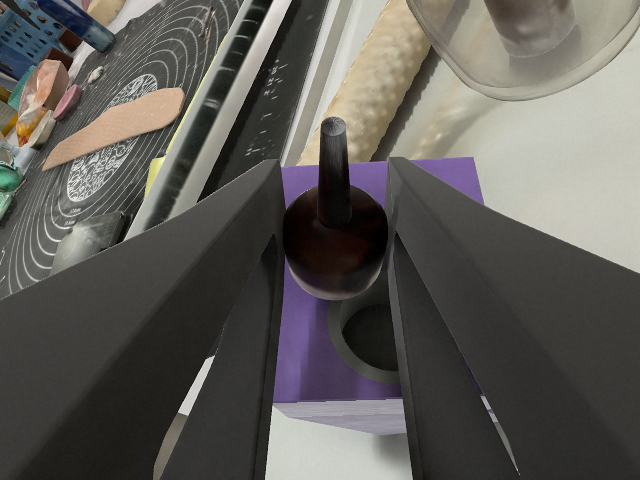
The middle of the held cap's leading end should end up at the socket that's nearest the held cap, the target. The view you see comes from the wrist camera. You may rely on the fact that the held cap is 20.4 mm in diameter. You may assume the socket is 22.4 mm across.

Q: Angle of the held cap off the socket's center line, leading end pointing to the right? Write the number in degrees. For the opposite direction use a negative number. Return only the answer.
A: -1

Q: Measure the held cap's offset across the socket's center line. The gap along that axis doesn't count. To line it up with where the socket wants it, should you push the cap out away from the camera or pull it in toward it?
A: Pull in

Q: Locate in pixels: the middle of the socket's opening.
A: (391, 318)

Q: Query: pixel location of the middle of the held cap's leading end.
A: (334, 257)

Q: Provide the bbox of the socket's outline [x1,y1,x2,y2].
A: [339, 270, 443, 371]

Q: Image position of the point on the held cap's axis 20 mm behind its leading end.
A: (334, 211)

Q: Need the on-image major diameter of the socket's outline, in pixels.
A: 106 px

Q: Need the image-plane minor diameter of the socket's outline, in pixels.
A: 98 px

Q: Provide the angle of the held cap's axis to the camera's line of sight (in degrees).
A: 24°

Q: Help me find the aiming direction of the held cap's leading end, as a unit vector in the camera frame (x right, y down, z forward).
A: [0.04, 0.45, 0.89]

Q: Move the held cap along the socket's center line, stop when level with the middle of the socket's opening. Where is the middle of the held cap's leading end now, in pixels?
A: (335, 269)

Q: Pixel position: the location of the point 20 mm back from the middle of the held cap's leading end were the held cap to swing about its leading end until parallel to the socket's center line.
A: (332, 210)
